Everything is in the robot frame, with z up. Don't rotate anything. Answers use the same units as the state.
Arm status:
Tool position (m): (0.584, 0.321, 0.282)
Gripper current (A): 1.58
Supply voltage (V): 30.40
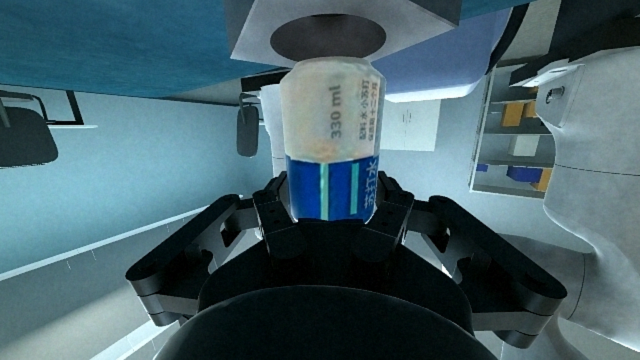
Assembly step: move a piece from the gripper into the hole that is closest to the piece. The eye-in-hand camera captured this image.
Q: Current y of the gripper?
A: 0.321 m
